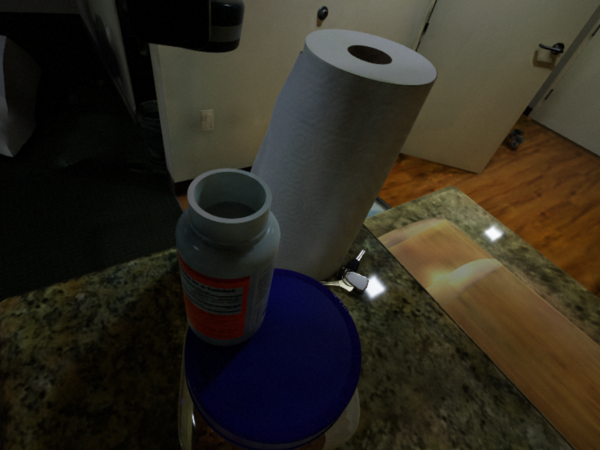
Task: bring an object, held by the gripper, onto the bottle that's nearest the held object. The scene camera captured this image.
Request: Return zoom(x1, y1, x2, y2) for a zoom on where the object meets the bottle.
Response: zoom(0, 0, 350, 350)
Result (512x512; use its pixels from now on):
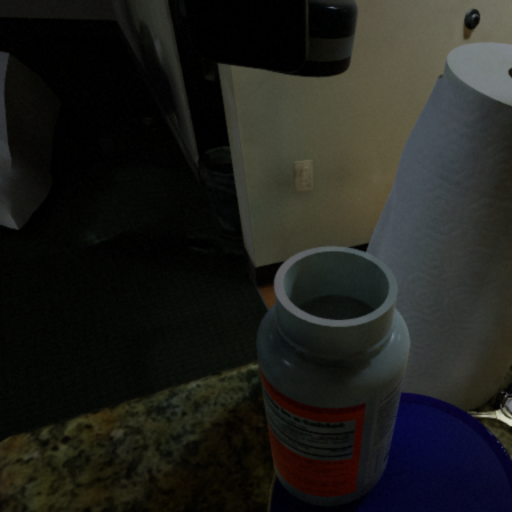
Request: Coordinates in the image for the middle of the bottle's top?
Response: (337,282)
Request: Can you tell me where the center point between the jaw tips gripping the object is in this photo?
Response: (269,37)
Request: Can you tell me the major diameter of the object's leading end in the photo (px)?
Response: 180
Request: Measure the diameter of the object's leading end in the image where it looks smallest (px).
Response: 51
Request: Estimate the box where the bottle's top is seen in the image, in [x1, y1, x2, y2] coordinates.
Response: [273, 245, 398, 327]
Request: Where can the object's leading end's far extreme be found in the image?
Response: (271,19)
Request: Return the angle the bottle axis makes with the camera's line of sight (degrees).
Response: 49
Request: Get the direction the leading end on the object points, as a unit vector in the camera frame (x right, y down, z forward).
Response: [-0.30, 0.69, 0.66]
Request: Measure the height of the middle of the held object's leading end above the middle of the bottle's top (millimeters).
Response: 56
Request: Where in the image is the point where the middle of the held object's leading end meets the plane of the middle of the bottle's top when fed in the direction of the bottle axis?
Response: (282,235)
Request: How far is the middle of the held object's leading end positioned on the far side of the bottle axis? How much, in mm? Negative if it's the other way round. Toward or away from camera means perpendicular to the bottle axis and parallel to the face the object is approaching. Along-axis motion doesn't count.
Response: 23
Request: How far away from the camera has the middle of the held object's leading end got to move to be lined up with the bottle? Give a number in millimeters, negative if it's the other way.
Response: -23
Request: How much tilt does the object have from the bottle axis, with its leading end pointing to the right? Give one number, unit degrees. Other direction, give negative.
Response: -8
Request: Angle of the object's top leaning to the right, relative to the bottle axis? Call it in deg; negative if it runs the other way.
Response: 8
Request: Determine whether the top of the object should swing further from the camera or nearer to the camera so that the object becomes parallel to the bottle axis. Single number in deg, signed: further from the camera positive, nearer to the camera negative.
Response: -1
